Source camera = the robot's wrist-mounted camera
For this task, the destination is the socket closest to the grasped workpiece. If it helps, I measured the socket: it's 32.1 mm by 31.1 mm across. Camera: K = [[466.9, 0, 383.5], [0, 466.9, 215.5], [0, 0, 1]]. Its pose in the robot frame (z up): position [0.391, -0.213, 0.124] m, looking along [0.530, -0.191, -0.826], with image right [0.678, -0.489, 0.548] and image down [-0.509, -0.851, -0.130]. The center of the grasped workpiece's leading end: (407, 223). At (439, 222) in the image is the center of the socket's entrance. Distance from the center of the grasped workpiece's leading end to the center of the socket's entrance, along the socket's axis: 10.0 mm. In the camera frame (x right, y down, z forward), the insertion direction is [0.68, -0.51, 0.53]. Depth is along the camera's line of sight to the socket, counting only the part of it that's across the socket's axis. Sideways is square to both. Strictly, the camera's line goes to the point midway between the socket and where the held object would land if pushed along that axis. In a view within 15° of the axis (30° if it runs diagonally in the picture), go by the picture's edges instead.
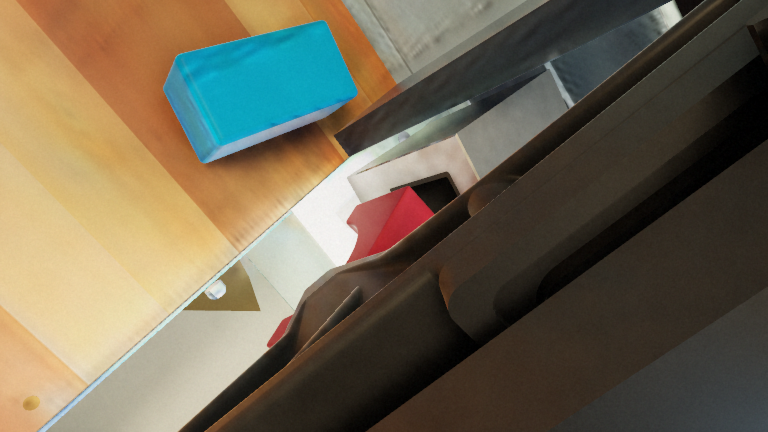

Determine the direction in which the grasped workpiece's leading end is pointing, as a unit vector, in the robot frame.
[0.94, 0.29, -0.15]
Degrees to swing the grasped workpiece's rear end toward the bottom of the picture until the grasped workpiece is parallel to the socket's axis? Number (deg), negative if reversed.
-19.0
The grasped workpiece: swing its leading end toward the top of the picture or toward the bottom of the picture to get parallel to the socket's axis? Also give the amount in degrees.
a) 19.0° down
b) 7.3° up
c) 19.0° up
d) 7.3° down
a
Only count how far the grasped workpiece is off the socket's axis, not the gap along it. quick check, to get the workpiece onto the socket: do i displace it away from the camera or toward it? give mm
toward the camera, 1 mm
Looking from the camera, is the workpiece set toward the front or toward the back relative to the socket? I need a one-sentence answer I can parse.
It is set toward the back.
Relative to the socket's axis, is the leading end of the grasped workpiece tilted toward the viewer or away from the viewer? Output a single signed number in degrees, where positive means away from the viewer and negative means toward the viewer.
3.3
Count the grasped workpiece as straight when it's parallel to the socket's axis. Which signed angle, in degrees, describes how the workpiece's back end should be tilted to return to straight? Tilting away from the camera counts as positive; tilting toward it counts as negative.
+3.3°
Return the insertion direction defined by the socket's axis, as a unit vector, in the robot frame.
[1.00, 0.00, 0.00]
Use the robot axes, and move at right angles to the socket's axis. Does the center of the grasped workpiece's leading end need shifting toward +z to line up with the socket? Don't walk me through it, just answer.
yes
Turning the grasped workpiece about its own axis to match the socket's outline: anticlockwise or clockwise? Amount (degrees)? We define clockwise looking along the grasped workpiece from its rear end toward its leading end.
0.7° anticlockwise
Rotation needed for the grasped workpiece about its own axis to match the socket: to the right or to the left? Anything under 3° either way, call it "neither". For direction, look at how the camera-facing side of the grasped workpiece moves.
neither
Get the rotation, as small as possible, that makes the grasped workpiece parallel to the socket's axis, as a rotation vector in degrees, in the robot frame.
[0, -9, -17]
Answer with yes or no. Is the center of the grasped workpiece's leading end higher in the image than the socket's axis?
yes
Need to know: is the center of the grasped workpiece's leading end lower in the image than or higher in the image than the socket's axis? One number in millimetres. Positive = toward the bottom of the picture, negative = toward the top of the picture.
-7
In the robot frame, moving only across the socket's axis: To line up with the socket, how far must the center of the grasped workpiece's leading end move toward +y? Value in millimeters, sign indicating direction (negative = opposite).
-6
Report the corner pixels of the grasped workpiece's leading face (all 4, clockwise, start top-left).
(356, 204), (409, 183), (463, 243), (406, 256)
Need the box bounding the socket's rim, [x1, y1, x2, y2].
[393, 176, 489, 261]
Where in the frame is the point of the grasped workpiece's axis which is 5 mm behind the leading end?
(402, 233)
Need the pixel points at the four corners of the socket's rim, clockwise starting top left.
(393, 192), (447, 176), (489, 257), (432, 261)
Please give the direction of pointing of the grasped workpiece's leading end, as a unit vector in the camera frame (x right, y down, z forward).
[0.41, -0.71, 0.57]
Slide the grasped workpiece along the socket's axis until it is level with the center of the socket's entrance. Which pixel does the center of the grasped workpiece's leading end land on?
(425, 209)
